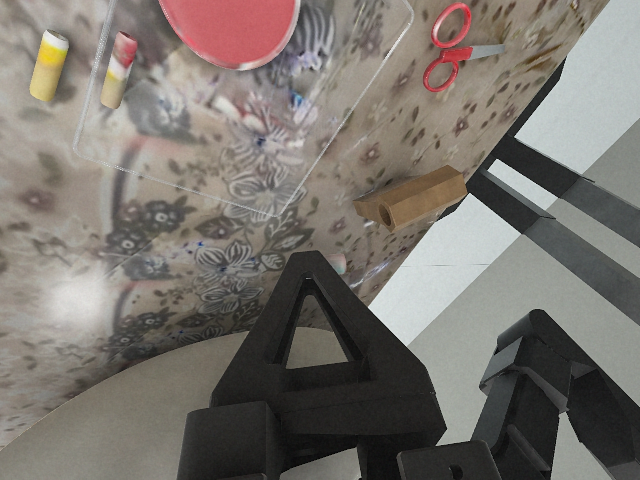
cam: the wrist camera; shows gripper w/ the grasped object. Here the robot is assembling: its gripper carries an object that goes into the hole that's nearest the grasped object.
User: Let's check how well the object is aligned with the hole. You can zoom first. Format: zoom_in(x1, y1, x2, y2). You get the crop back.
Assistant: zoom_in(320, 190, 430, 300)
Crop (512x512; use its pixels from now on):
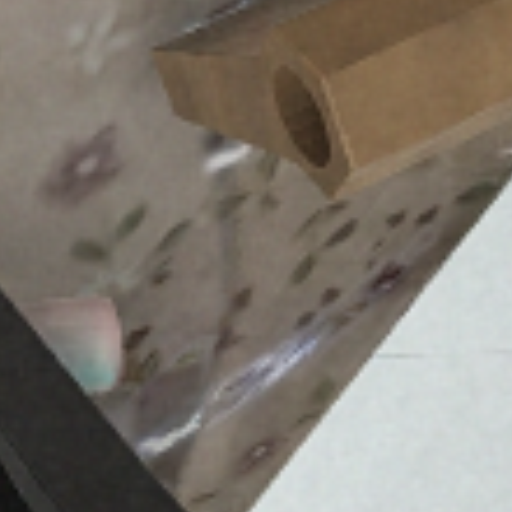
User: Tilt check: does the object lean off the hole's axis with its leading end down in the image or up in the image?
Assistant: Down
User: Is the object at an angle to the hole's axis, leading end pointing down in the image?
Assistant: Yes
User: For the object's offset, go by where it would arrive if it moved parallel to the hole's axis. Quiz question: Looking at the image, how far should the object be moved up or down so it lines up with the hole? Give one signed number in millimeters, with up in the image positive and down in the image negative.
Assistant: +14 mm
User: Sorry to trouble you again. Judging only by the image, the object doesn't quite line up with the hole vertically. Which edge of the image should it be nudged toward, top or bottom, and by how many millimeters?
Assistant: Top, 14 mm
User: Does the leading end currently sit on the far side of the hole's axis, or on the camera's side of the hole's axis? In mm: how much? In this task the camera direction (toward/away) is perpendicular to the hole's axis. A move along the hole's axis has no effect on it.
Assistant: Far side, 4 mm
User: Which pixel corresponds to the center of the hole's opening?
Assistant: (300, 117)
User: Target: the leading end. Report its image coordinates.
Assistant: (115, 341)
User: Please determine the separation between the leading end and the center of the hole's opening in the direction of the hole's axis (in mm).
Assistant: 29 mm
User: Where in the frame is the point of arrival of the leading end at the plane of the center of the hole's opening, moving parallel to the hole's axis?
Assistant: (344, 233)
